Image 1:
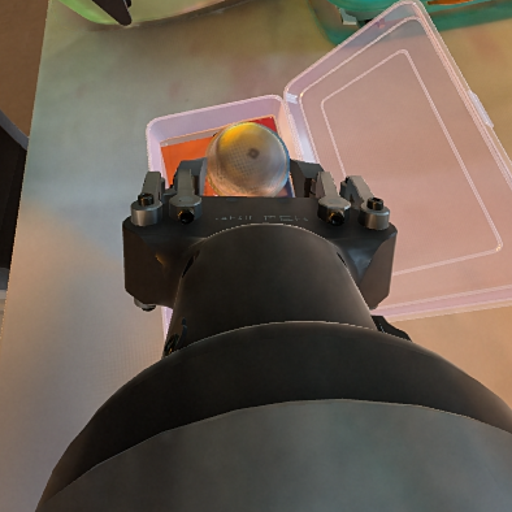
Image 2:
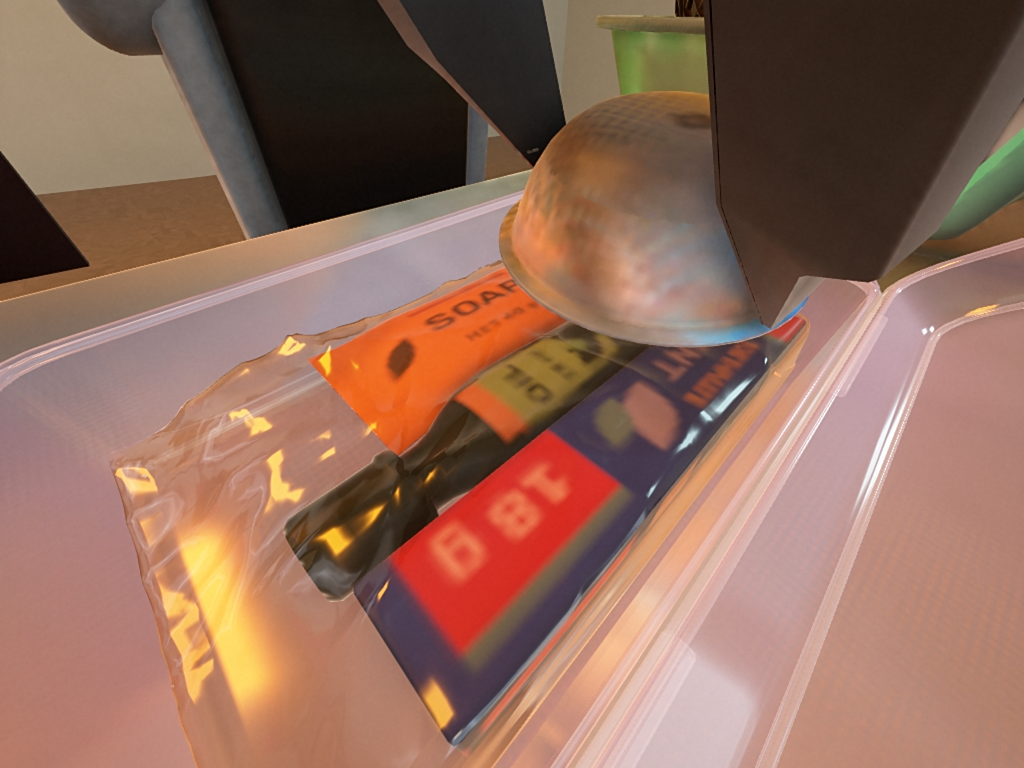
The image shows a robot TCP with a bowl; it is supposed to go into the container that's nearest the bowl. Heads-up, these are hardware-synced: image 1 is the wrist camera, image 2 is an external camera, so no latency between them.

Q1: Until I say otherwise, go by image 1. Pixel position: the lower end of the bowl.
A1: (247, 162)
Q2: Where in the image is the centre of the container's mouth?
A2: (232, 206)
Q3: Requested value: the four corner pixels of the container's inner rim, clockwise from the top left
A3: (147, 120), (279, 94), (343, 317), (169, 355)
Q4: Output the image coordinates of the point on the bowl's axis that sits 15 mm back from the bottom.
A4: (248, 155)
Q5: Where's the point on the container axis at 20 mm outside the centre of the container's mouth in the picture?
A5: (229, 198)
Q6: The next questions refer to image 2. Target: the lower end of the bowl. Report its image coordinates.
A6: (647, 239)
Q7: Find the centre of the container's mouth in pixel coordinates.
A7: (504, 315)
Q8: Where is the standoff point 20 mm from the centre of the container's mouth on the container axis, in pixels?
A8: (504, 218)
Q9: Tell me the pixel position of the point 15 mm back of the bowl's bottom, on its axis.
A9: (671, 156)
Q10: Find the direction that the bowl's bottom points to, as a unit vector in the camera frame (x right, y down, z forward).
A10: [0.01, 0.62, 0.78]
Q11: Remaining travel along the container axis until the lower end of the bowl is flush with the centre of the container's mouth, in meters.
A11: 0.0143 m
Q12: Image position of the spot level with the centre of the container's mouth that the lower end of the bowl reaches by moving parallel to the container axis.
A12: (630, 303)
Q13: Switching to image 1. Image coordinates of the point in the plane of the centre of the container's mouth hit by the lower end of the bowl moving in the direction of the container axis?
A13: (248, 169)
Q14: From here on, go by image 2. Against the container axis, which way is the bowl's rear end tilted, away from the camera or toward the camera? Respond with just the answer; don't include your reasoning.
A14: Toward
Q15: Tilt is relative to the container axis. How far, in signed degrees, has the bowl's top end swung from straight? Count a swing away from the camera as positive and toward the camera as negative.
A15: -8°
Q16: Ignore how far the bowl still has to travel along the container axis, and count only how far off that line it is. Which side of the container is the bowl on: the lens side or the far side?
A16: the far side
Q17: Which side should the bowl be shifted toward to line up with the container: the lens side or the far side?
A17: the lens side
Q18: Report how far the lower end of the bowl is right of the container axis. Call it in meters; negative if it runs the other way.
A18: 0.0262
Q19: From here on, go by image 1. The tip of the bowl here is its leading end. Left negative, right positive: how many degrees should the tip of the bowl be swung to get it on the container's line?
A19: 5°
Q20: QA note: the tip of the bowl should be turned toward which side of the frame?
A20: Right
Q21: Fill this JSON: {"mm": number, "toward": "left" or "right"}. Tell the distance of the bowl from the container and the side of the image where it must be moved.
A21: {"mm": 16.3, "toward": "left"}
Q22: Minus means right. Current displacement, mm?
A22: -16.3 mm
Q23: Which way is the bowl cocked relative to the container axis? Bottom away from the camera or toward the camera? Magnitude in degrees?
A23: Away, 6°
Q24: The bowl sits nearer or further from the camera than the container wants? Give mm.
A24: Further, 22.8 mm.
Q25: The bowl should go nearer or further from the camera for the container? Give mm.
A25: Nearer, 22.8 mm.
